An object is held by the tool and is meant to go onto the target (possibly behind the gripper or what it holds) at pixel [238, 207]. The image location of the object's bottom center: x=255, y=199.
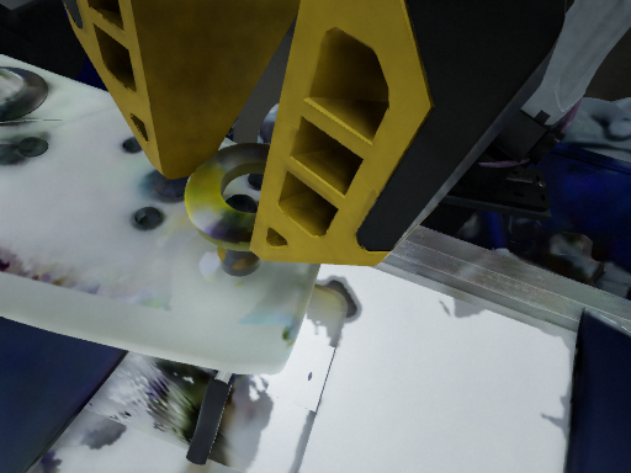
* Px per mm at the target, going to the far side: 2.9
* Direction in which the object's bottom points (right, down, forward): [-0.13, 0.50, 0.86]
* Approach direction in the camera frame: [-0.14, 0.51, 0.85]
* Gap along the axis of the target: 0.0023 m
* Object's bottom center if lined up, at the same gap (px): x=238, y=202
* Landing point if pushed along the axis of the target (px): x=255, y=204
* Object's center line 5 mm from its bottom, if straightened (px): x=255, y=188

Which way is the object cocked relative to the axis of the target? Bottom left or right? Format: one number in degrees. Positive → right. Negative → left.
0

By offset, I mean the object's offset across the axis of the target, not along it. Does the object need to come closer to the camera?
Yes.

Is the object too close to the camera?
No.

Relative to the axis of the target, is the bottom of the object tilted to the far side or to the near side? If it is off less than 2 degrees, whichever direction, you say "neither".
neither
